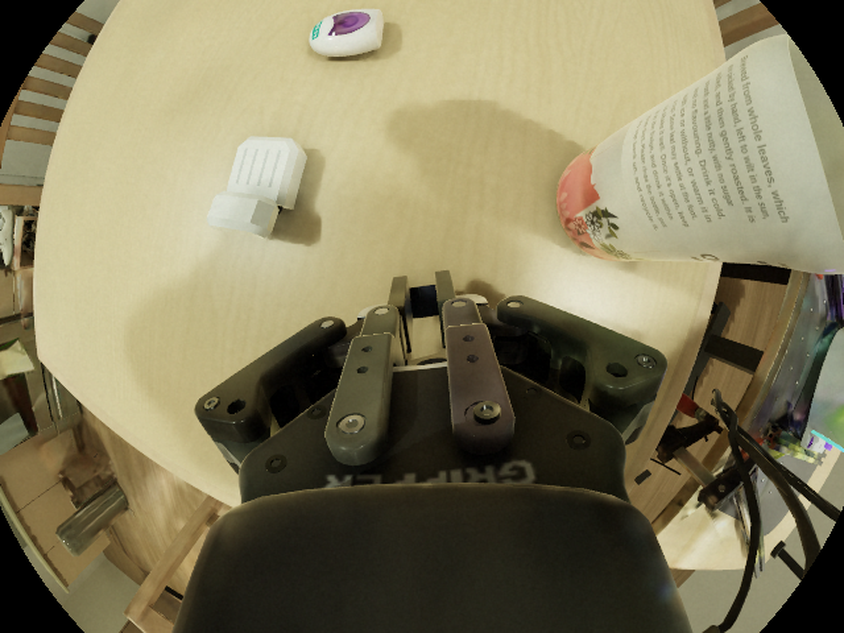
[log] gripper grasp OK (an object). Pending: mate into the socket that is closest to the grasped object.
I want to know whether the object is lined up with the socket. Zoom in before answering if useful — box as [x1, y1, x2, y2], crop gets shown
[350, 260, 490, 400]
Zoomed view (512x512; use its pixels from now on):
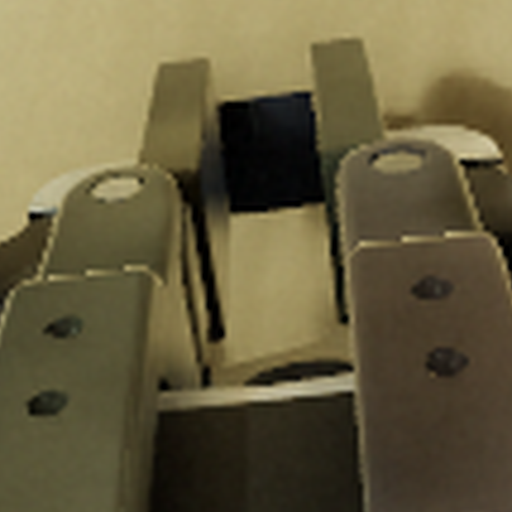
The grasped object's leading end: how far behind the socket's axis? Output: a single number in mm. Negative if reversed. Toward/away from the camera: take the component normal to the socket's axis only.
7.2
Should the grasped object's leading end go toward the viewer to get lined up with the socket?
Yes
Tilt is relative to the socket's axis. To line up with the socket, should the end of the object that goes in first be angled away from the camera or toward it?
away
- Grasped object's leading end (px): (282, 206)
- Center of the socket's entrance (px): (304, 379)
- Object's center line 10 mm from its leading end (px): (272, 132)
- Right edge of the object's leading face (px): (340, 198)
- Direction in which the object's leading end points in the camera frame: [0.14, 0.99, 0.05]
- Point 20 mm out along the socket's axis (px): (284, 231)
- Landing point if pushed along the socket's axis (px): (304, 363)
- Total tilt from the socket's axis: 6.4°
